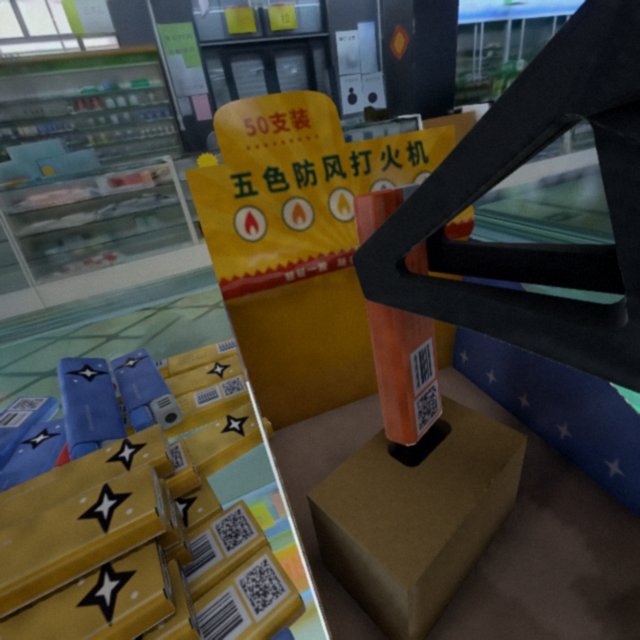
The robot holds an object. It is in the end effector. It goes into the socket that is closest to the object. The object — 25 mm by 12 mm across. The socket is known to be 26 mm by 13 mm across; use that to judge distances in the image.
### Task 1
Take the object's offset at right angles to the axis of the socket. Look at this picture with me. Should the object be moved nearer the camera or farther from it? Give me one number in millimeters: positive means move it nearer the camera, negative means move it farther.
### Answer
+2.6 mm

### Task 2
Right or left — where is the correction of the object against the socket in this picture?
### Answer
Right

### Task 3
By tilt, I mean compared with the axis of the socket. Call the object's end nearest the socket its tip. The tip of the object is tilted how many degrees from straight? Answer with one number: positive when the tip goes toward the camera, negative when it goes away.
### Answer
+10°

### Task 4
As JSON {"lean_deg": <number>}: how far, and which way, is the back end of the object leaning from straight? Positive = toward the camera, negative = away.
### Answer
{"lean_deg": -10}

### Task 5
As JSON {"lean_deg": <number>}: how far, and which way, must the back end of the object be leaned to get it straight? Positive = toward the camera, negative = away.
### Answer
{"lean_deg": 10}

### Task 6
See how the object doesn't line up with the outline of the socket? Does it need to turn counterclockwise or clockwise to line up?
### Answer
clockwise

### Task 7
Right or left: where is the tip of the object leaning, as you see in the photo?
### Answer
right

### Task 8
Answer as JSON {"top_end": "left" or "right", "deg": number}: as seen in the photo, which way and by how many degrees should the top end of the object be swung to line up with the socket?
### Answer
{"top_end": "right", "deg": 5}
